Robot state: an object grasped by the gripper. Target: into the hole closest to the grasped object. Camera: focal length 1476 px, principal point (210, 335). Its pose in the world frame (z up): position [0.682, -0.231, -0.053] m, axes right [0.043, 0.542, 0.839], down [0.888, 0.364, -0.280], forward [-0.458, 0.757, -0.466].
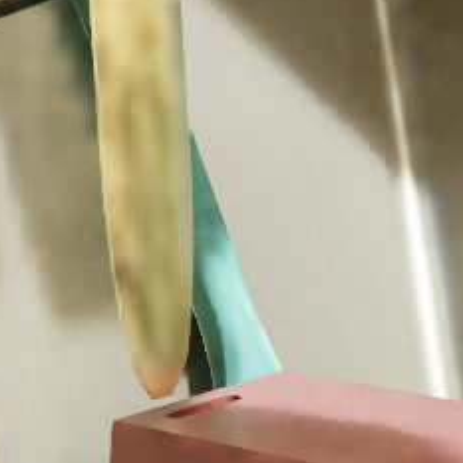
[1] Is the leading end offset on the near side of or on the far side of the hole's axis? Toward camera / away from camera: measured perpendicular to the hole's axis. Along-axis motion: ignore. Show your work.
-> Leading end at (161, 398), hole at (204, 406)
Gap along the axis ≈ 2.0 mm
Pushed straight in, it lands at (160, 414)
Its miss has a component of 11.2 px to the near side
Scale that way ≈ 1.99 px/mm
Offset = 11.2 / 1.99 = 5.6 mm
Answer: near side
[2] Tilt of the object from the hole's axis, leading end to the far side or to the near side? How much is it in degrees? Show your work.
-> If it were straight, the object would be seen about 77° from end-on
It's seen about 85° from end-on
Its tail end leans 85 - 77 = 8° to the far side, so its leading end points to the near side
Answer: 8° to the near side
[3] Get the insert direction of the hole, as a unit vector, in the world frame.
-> [0.79, 0.46, -0.42]
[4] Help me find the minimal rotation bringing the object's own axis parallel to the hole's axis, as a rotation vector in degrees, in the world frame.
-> [-3, 9, 3]
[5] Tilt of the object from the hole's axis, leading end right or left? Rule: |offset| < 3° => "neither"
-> right
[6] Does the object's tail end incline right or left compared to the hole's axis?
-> left
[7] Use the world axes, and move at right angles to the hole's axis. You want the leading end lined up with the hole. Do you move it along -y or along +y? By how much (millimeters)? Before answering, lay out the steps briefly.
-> Move right ≈ 5.0 mm, along [0.09, 0.58, 0.81]
Move to the far side ≈ 5.6 mm, along [-0.61, 0.68, -0.41]
y: 5.0 × 0.58 + 5.6 × 0.68 = 6.7 mm
Answer: 6.7 mm +y
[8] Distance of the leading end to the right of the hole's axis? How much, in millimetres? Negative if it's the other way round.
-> -5.0
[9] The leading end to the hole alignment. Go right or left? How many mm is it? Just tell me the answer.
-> 5.0 mm right
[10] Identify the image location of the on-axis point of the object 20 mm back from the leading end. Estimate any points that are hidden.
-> (152, 223)
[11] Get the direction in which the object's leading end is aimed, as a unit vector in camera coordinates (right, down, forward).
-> [0.05, 1.00, 0.05]
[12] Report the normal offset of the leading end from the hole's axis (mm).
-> 7.5
